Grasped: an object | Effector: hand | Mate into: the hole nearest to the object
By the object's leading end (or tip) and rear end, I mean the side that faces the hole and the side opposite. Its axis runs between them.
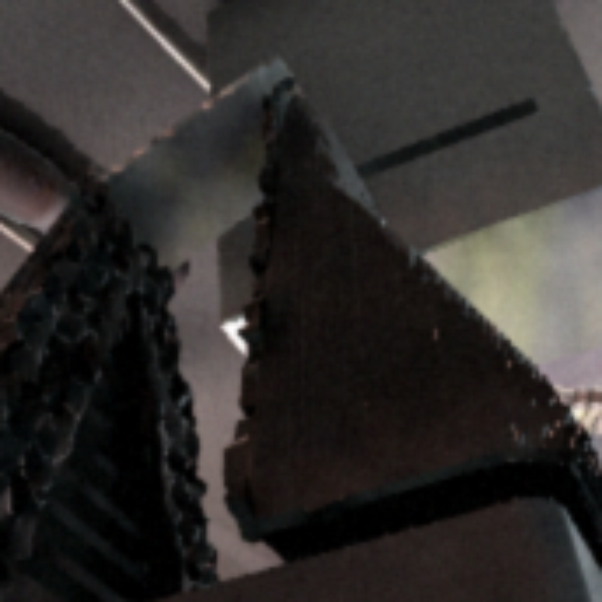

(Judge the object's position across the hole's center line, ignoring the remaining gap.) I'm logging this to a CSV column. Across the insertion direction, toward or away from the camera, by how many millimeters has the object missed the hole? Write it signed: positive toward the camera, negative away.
12.7
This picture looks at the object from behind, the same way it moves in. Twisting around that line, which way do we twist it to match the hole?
Clockwise.
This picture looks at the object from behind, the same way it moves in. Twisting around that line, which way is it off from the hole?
Counterclockwise.
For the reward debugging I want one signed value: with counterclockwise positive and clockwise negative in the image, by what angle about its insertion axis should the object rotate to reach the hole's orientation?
-22°
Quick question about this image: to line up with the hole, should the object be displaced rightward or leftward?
It should be displaced rightward.
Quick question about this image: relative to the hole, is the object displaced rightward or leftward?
It's displaced leftward.
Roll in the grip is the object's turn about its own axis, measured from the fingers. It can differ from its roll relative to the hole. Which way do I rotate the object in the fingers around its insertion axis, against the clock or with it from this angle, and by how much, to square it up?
With the clock, 21°
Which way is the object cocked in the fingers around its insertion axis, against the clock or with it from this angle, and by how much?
Against the clock, 21°
